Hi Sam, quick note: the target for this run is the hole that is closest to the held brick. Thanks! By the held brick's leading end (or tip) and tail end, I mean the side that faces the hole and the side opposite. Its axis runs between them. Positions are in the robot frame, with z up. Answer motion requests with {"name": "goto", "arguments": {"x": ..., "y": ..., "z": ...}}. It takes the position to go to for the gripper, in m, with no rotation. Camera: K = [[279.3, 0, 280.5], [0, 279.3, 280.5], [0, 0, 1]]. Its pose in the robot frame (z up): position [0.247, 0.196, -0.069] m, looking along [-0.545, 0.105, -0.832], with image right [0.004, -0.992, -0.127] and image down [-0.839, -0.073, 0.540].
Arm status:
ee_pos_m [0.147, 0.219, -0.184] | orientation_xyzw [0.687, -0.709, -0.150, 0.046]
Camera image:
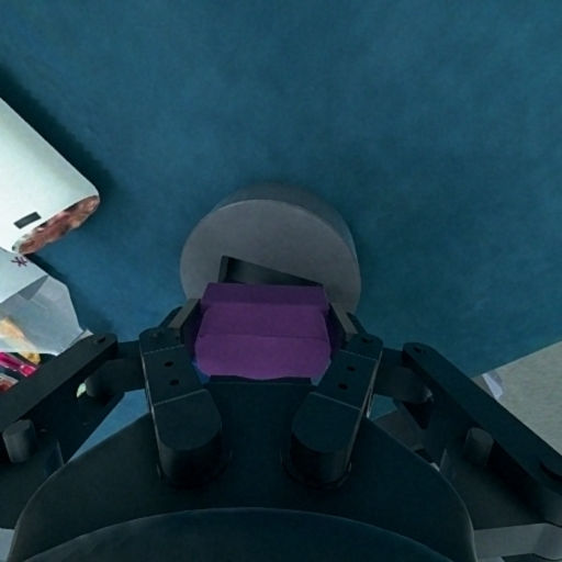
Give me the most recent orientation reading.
[0.687, -0.709, -0.150, 0.046]
